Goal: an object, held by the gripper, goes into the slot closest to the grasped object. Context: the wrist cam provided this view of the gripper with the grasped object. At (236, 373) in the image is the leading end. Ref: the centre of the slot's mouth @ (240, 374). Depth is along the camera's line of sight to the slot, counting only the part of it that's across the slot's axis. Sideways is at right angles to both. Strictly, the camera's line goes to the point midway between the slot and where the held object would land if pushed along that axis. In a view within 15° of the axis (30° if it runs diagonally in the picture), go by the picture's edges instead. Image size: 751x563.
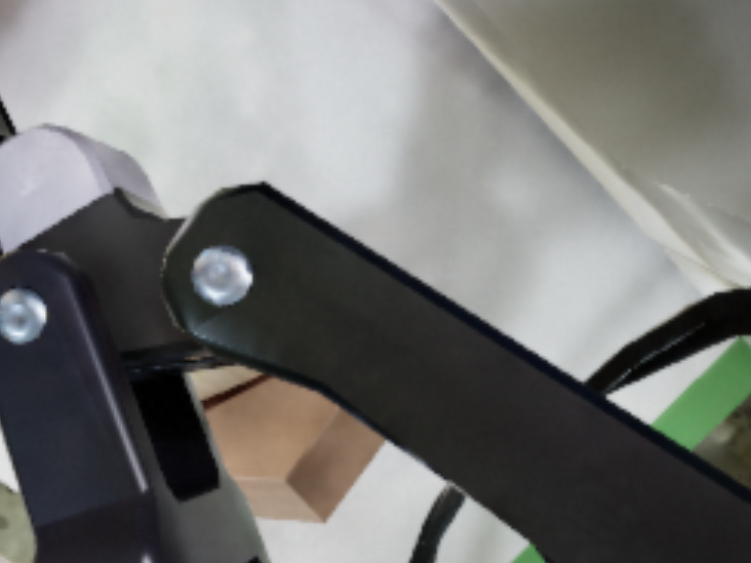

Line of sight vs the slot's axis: 36°
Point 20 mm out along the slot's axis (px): (206, 334)
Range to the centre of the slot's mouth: 24.8 cm
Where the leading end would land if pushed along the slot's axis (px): (252, 392)
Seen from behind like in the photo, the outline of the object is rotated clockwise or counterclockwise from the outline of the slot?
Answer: clockwise
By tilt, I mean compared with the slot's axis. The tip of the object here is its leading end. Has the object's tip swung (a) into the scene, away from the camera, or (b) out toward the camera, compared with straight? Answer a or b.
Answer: a
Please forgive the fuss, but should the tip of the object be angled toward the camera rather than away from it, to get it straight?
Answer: Yes
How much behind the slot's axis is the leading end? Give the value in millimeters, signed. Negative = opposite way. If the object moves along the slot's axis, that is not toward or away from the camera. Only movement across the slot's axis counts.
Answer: -6
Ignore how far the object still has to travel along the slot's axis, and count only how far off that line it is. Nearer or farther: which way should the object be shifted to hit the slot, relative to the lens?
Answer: Farther
